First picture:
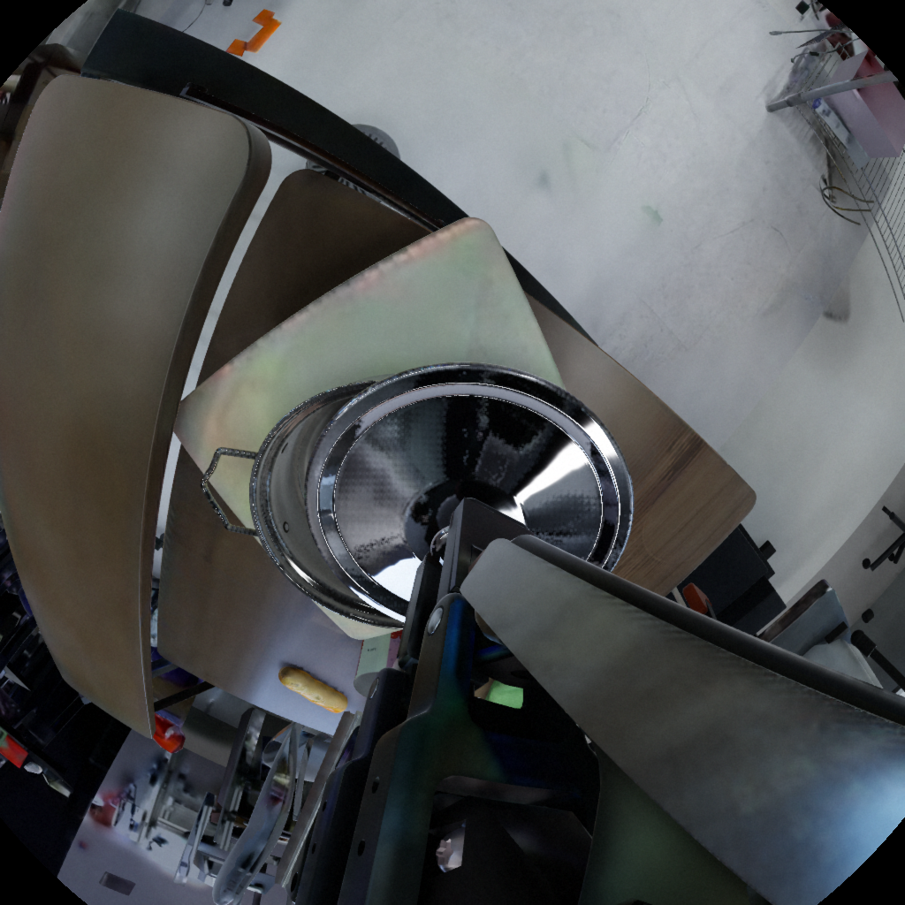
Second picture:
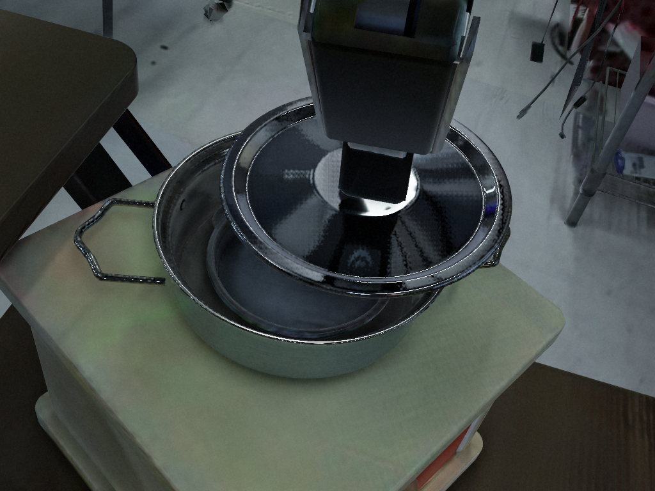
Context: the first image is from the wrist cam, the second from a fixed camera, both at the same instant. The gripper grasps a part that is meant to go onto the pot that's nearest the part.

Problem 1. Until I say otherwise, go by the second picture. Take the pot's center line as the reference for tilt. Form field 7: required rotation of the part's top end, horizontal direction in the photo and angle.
Right, 4°

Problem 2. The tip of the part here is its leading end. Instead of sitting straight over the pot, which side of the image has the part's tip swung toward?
Right

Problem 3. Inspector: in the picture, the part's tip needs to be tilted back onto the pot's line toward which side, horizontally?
Left

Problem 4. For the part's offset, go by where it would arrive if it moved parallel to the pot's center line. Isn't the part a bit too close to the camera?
No

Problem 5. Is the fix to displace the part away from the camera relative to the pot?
No

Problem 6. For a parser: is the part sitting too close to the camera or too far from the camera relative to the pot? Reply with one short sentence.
It is too far from the camera.

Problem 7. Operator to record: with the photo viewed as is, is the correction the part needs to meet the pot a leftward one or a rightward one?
Leftward

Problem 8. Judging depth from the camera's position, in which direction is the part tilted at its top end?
Toward the camera's position

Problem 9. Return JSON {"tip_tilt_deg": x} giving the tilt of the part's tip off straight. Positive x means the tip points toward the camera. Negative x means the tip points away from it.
{"tip_tilt_deg": -2}

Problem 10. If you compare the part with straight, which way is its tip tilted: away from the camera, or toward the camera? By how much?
Away from the camera, 2 degrees
